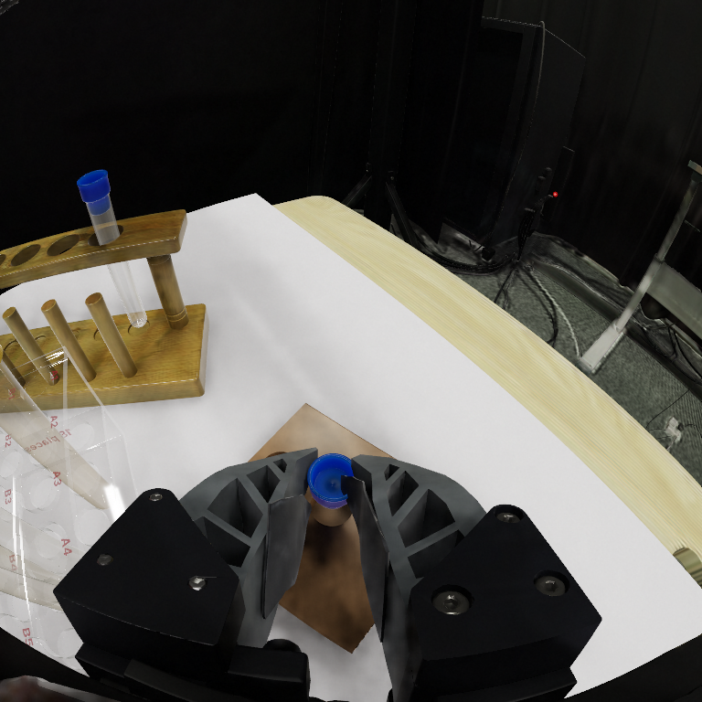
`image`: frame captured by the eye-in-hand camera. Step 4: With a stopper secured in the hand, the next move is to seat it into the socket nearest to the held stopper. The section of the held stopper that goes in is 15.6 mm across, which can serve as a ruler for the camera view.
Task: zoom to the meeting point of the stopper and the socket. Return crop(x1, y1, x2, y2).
crop(290, 460, 400, 570)
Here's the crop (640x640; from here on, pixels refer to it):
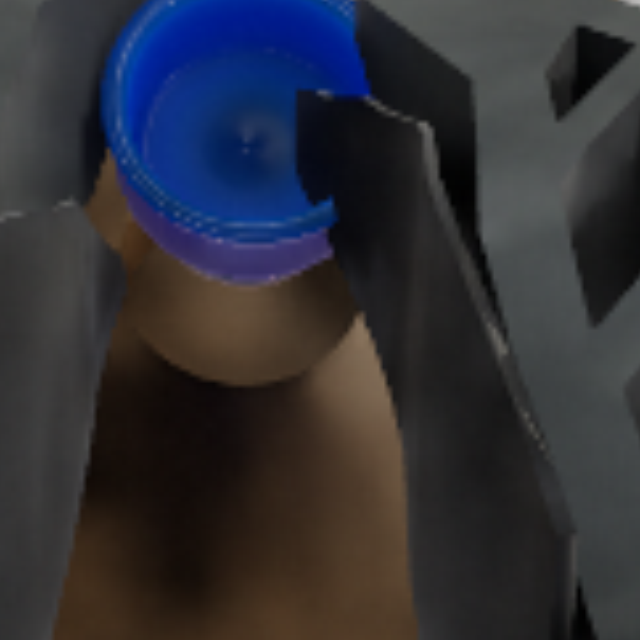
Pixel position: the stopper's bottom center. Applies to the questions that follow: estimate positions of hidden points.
[246, 203]
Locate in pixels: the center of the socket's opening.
[243, 267]
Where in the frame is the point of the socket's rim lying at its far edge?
[249, 154]
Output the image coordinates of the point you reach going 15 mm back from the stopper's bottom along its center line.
[251, 125]
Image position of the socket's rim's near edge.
[236, 384]
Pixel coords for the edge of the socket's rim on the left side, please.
[117, 258]
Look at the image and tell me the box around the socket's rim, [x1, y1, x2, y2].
[118, 155, 367, 384]
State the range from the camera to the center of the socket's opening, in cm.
14.8 cm
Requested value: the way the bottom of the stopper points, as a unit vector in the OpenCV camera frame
[-0.07, 0.64, 0.76]
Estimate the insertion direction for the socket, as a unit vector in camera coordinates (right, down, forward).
[-0.06, 0.69, 0.72]
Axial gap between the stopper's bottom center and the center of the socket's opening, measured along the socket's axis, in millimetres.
15.2 mm
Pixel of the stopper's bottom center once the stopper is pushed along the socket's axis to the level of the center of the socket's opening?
[241, 280]
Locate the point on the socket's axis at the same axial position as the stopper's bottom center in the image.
[247, 189]
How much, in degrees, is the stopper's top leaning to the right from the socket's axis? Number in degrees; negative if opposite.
0
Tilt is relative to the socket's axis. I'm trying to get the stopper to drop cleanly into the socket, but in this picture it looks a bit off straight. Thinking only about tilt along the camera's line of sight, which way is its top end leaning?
Toward the camera
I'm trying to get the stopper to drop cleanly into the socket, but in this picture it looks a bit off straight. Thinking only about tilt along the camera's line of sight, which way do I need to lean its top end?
Away from the camera
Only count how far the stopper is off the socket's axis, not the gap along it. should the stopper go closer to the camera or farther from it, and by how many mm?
farther from the camera, 1.0 mm
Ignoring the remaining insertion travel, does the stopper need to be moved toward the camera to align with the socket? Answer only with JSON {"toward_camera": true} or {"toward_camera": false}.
{"toward_camera": false}
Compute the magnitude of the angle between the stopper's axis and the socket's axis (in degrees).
4 degrees
